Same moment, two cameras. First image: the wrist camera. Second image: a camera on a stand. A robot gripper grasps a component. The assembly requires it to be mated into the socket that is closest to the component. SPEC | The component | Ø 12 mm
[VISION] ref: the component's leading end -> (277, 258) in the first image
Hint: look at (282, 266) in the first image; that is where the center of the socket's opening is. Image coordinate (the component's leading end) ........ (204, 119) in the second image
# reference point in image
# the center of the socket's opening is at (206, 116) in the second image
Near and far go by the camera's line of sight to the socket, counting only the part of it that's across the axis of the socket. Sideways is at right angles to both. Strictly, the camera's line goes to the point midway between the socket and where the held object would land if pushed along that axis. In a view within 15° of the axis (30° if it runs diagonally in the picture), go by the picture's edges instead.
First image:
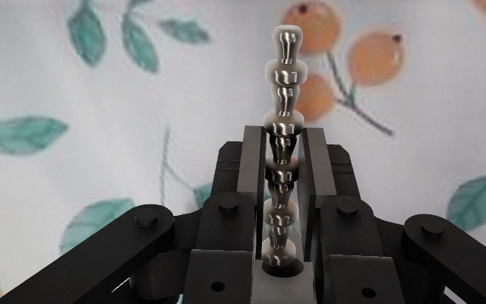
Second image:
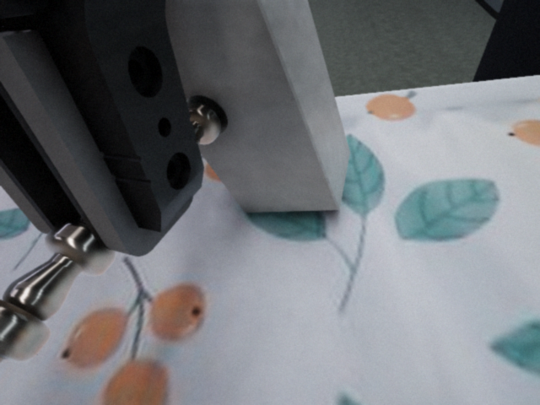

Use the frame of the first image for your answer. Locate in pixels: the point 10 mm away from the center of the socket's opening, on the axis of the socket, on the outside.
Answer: (283, 240)

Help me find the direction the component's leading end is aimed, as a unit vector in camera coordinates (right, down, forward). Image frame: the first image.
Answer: [-0.01, 0.90, 0.44]

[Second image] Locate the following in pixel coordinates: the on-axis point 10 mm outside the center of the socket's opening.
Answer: (192, 136)

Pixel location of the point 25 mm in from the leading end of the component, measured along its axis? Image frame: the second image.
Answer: (157, 169)

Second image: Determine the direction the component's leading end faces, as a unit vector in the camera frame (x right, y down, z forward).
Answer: [0.32, -0.68, 0.66]

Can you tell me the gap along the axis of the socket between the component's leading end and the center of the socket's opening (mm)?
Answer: 4

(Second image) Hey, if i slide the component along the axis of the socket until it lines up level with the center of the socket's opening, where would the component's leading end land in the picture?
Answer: (209, 112)

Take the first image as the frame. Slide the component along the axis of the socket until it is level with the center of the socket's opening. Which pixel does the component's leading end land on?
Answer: (277, 268)

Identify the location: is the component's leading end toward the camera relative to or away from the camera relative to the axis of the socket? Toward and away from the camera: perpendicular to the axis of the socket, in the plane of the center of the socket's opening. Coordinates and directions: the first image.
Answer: toward

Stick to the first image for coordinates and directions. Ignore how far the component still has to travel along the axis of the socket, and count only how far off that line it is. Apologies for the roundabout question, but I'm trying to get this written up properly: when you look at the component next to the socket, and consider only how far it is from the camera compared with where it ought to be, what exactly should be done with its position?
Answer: Move it farther from the camera

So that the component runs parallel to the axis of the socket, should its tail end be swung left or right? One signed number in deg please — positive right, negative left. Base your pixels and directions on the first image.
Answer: -1.4

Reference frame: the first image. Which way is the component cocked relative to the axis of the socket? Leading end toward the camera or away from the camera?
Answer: away

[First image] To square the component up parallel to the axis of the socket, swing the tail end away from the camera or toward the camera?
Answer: away
